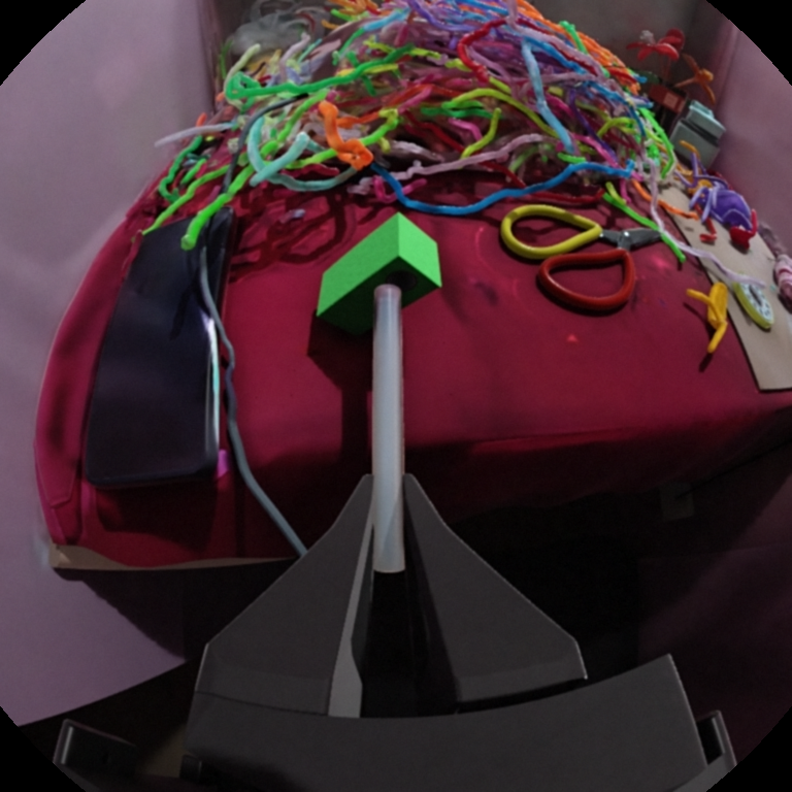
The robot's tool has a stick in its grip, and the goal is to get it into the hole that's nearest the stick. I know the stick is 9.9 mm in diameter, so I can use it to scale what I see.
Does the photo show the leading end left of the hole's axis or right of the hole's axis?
left

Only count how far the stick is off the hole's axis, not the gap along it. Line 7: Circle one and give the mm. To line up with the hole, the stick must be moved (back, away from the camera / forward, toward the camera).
Forward, toward the camera, 1.7 mm

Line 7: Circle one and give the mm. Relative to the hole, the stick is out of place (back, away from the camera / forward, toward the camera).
Back, away from the camera, 1.7 mm

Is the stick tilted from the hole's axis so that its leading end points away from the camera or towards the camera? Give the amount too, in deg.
6.7° towards

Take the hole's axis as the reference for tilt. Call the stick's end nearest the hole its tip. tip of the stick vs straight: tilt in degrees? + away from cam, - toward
-6.7°
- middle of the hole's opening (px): [401, 281]
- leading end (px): [387, 291]
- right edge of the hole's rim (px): [415, 281]
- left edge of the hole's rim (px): [387, 281]
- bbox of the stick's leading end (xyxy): [374, 284, 400, 299]
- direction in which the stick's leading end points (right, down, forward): [-0.01, -0.95, 0.30]
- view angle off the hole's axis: 47.1°
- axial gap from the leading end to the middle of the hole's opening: 3.8 mm
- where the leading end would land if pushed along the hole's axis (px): [387, 284]
